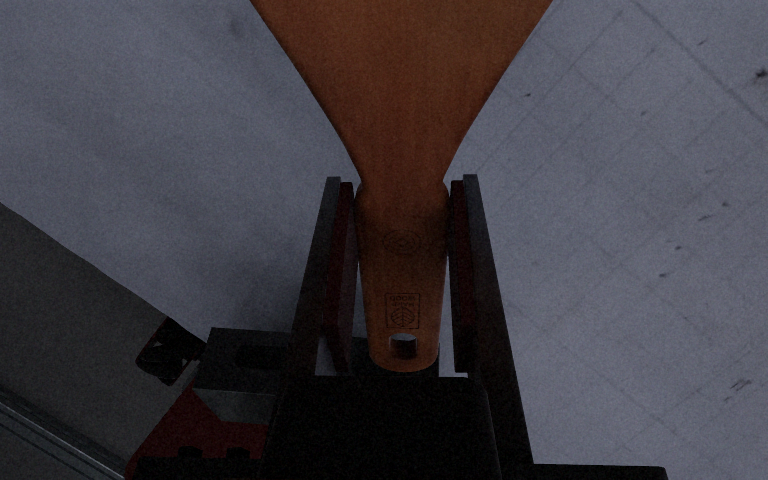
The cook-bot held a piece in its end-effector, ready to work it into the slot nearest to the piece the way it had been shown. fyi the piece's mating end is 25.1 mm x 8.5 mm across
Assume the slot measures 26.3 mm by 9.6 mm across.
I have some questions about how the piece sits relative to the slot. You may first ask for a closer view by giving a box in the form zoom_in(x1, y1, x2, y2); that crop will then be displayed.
zoom_in(310, 200, 530, 420)
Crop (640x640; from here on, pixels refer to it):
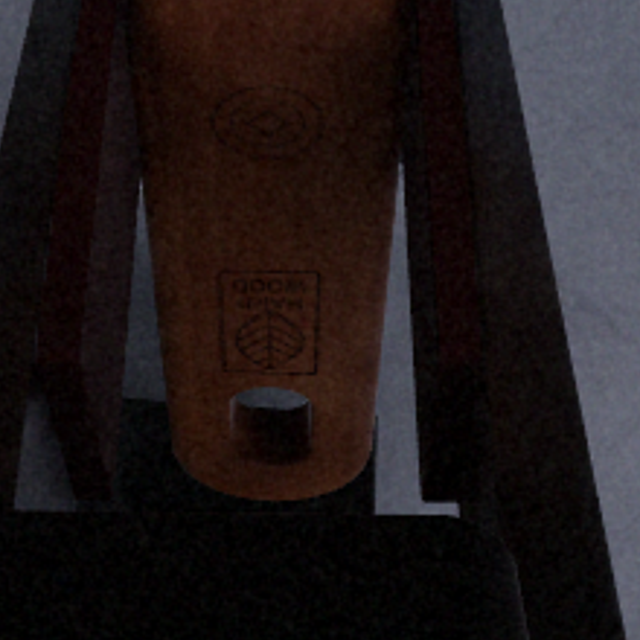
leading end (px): (272, 478)
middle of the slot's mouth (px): (219, 482)
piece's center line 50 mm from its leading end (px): (270, 262)
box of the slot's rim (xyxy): [117, 442, 320, 525]
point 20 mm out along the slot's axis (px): (214, 418)
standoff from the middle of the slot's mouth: 1.6 mm
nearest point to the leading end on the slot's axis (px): (219, 478)
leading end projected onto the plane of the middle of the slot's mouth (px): (272, 483)
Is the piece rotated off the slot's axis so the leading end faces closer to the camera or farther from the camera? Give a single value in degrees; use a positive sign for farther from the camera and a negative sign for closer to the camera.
-4.0
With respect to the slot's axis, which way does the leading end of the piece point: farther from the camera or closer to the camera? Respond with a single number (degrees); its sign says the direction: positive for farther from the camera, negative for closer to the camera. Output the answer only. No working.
-4.0
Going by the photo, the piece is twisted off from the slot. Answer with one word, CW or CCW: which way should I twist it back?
CW
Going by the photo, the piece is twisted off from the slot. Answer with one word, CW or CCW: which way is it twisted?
CCW
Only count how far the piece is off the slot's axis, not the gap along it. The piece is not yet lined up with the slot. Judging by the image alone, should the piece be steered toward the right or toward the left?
Toward the left
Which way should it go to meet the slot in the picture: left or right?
Left
